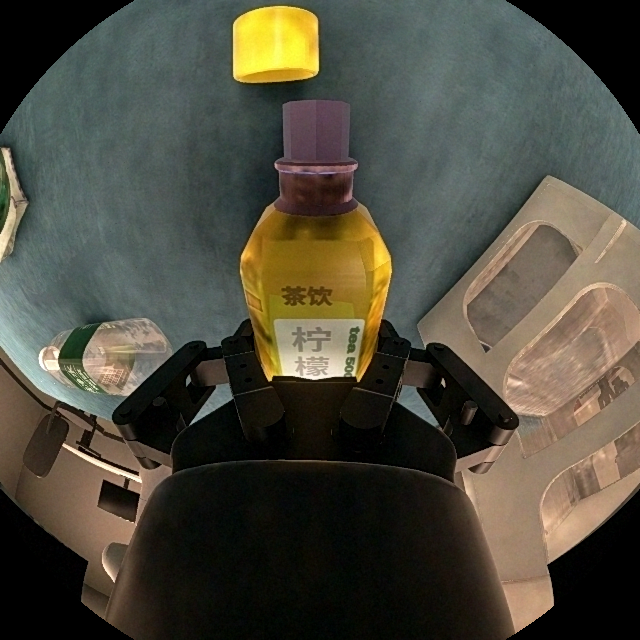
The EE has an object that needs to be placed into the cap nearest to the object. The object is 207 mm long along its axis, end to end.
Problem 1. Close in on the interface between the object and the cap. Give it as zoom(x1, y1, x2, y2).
zoom(190, 60, 460, 330)
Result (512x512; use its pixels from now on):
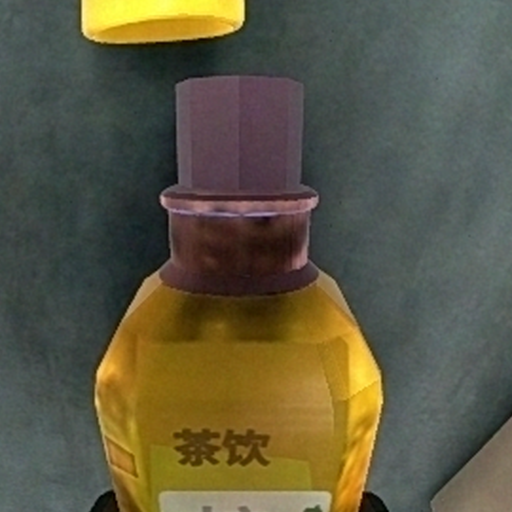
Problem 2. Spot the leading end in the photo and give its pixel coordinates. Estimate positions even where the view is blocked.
(239, 81)
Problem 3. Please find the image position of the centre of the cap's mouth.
(163, 31)
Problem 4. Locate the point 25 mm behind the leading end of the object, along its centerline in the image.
(239, 197)
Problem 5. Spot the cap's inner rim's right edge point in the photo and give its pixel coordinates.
(233, 28)
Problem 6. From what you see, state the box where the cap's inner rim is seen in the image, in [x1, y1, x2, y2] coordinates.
[94, 18, 232, 42]
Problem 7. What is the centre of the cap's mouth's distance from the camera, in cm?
10.4 cm
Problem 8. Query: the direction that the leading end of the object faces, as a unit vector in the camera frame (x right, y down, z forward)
[0.01, -0.73, -0.69]
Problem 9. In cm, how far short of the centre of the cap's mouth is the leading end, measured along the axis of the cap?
1.13 cm
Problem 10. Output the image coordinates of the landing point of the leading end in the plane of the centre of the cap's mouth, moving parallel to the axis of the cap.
(239, 29)
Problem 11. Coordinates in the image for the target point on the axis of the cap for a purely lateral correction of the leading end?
(164, 83)
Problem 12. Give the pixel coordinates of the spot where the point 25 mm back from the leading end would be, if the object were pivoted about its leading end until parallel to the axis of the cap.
(239, 197)
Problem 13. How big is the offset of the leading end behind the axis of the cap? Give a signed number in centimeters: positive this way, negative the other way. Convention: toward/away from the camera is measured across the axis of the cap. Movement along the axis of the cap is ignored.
0.06
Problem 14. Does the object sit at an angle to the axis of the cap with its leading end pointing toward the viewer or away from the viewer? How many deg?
away, 1.0 deg
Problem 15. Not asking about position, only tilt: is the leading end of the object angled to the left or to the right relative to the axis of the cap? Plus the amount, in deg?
right, 0.3 deg
